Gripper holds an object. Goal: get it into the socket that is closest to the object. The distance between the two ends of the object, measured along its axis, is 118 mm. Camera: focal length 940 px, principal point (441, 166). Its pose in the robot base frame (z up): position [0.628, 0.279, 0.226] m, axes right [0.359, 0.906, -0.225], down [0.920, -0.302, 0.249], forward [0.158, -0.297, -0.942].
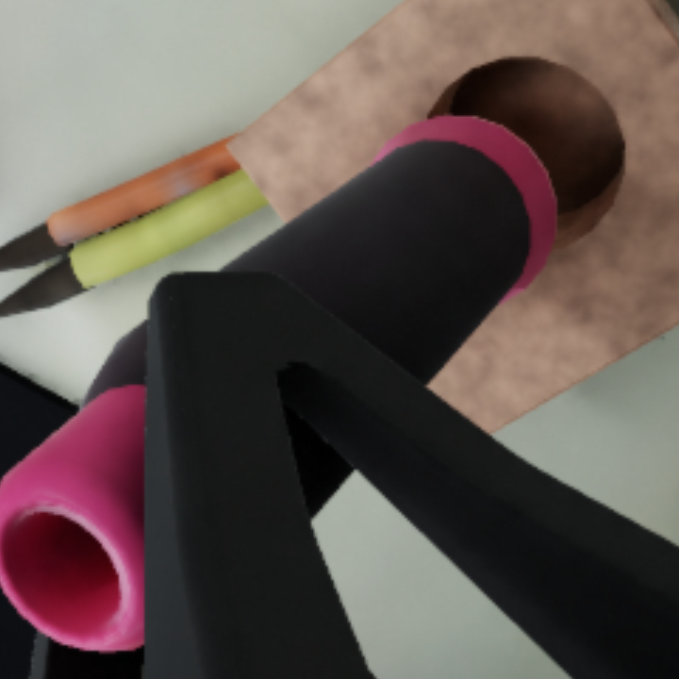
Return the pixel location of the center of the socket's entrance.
(519, 159)
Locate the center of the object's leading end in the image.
(460, 210)
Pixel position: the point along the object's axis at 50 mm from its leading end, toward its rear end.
(357, 303)
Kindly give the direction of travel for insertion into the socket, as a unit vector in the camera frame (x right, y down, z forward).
[0.23, -0.25, 0.94]
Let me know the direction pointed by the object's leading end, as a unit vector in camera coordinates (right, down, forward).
[0.33, -0.24, 0.91]
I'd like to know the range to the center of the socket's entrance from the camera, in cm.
18.8 cm
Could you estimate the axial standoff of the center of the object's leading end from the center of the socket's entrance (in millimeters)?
3.9 mm
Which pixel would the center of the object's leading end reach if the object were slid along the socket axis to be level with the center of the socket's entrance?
(464, 204)
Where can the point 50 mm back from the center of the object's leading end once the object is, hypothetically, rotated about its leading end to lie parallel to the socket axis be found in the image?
(392, 307)
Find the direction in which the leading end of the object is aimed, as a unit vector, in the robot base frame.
[0.04, 0.10, -0.99]
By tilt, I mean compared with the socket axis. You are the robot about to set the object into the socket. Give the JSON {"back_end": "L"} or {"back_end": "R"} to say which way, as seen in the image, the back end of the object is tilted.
{"back_end": "L"}
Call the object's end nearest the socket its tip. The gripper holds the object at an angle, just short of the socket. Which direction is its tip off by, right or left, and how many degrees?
Right, 6 degrees
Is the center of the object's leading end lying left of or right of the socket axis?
left
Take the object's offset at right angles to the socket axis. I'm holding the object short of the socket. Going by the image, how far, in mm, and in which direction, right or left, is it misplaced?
11.1 mm, left
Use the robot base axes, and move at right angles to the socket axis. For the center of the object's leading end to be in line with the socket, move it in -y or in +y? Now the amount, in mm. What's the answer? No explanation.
+y, 14.2 mm
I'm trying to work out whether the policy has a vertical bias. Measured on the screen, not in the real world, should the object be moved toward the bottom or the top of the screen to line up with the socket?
Top
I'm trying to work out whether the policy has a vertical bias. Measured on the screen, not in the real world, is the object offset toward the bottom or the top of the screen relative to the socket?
Bottom
